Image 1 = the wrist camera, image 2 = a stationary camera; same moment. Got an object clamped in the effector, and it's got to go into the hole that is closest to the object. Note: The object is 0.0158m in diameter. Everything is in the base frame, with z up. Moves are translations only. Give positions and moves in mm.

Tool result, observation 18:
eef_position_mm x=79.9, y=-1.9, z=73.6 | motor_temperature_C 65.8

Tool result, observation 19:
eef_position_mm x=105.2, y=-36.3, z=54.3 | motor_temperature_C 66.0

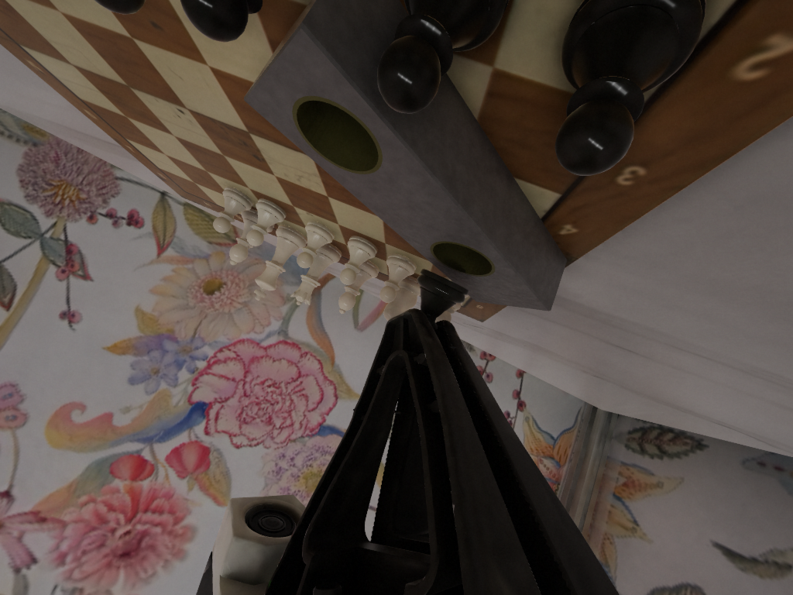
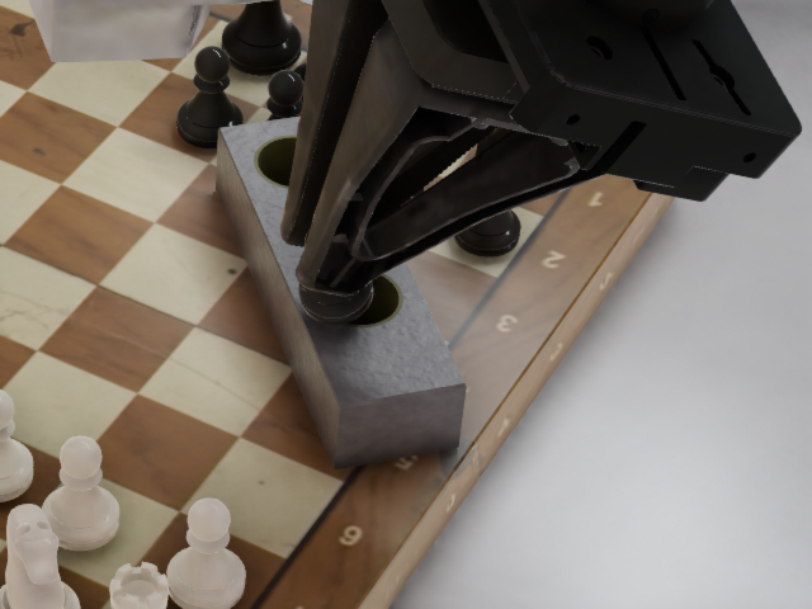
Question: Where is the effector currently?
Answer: x=105.2, y=-36.3, z=54.3
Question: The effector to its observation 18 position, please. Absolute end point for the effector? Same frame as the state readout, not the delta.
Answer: x=79.9, y=-1.9, z=73.6
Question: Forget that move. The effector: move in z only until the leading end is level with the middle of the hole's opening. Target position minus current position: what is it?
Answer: x=0.0, y=0.0, z=-4.9
